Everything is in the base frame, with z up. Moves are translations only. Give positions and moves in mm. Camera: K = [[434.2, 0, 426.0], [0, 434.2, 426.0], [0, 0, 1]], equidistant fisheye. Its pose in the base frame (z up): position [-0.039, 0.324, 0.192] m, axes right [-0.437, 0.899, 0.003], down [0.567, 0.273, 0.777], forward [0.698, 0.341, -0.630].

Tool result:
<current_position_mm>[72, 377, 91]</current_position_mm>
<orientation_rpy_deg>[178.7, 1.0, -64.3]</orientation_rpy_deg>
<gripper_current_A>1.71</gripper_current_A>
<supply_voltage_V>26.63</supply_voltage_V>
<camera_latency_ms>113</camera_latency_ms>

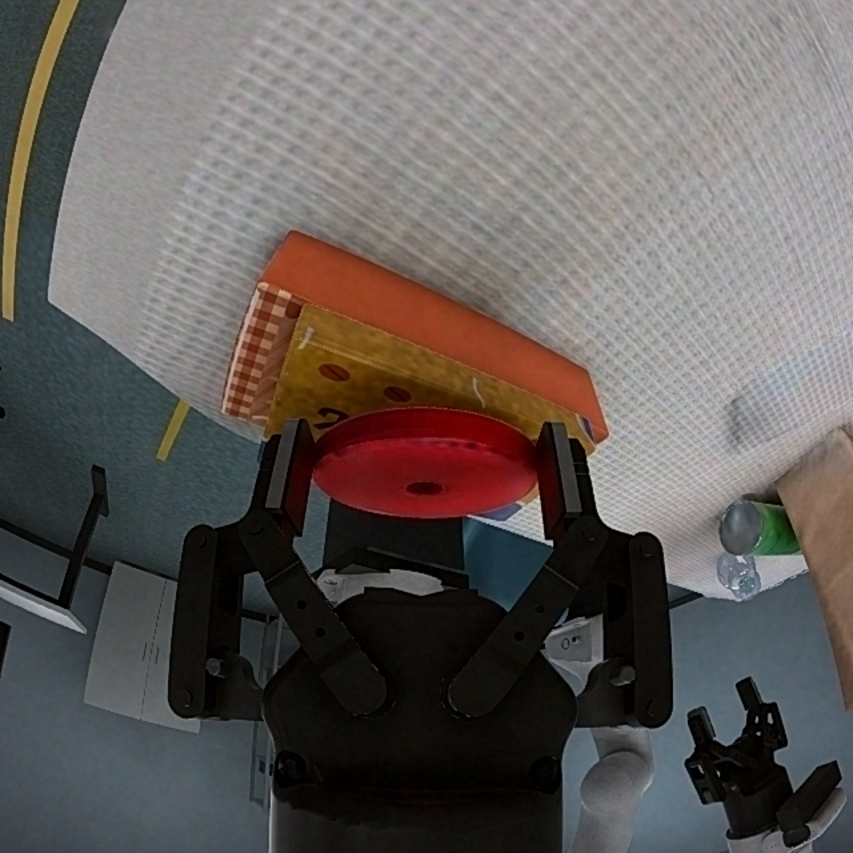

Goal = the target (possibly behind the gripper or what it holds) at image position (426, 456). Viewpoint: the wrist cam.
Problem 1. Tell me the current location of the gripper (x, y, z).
[72, 377, 91]
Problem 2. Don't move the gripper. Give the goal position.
[72, 377, 91]
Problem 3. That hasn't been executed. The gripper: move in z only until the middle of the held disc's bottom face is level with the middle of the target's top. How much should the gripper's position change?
[0, 0, -14]
